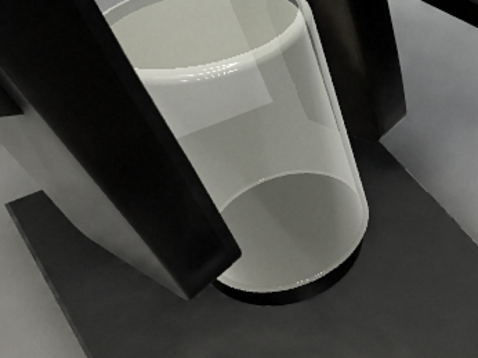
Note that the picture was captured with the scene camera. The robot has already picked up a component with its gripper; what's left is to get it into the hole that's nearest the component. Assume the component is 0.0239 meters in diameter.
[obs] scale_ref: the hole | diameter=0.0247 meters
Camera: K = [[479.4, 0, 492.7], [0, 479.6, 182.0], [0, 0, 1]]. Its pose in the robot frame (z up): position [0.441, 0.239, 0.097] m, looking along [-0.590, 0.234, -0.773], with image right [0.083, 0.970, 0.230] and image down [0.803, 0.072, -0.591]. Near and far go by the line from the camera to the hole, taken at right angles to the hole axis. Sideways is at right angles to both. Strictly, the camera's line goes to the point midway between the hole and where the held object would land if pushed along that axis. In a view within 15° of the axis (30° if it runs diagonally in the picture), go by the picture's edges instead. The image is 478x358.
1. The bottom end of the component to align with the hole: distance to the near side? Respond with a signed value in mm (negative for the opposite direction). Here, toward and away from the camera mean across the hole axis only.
-1.7
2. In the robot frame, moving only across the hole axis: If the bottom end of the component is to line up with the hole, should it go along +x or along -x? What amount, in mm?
1.4 mm -x
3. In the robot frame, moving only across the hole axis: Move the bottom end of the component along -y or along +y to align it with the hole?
-y
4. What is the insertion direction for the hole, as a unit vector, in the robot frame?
[0.00, 0.00, -1.00]
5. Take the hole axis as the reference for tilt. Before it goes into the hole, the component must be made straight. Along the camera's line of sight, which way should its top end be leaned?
Toward the camera
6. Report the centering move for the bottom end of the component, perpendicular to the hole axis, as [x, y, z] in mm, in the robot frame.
[-1.4, -1.3, 0.0]
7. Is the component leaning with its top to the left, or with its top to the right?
Top to the left
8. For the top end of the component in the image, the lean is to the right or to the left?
left
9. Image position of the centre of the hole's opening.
(284, 232)
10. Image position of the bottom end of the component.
(288, 224)
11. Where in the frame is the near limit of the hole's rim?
(297, 302)
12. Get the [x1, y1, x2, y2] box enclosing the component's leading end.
[201, 170, 368, 293]
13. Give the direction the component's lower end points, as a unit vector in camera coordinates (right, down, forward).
[-0.03, 0.70, 0.71]
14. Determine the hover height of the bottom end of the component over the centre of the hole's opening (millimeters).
4.8
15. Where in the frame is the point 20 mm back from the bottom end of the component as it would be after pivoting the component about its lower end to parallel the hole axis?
(271, 137)
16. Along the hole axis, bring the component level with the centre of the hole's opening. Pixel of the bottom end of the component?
(291, 240)
